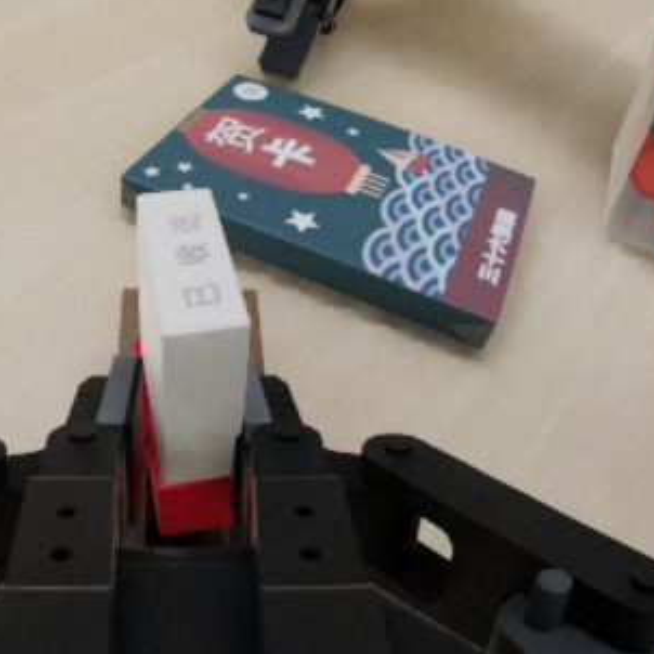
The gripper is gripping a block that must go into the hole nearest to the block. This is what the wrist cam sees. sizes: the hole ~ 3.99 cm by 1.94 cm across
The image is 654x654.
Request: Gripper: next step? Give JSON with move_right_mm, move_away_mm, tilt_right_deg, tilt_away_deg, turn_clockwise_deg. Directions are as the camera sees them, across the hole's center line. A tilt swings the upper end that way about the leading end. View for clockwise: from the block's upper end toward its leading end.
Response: {"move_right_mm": -0.2, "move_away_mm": -0.1, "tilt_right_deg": 0, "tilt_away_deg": -1, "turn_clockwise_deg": 9}
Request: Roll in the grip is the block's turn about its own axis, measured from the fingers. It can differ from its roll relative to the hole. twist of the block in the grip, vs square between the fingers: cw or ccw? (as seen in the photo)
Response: ccw
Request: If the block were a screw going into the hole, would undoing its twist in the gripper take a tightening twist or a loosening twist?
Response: It would take a tightening twist of 9 degrees.
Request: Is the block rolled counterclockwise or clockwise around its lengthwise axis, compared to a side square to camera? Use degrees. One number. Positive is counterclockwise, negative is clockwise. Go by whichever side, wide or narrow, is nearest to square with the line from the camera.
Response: +10
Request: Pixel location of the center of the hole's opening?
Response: (184, 470)
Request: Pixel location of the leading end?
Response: (185, 457)
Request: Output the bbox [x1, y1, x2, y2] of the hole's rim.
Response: [142, 402, 228, 546]
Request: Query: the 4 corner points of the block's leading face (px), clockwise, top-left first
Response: (137, 396), (208, 387), (239, 524), (160, 536)
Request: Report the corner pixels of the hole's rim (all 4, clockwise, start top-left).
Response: (146, 402), (221, 402), (228, 546), (142, 546)
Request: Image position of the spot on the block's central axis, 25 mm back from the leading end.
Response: (186, 396)
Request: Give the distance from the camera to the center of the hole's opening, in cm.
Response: 17.2 cm
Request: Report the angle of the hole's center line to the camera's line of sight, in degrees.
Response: 28
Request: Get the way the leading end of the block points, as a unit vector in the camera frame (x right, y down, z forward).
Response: [-0.02, 0.72, 0.69]
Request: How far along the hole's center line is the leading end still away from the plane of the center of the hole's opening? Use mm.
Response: 6.3 mm
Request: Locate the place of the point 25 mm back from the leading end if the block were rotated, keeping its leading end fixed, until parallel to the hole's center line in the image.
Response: (187, 397)
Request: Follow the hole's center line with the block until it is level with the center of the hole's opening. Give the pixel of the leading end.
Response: (185, 470)
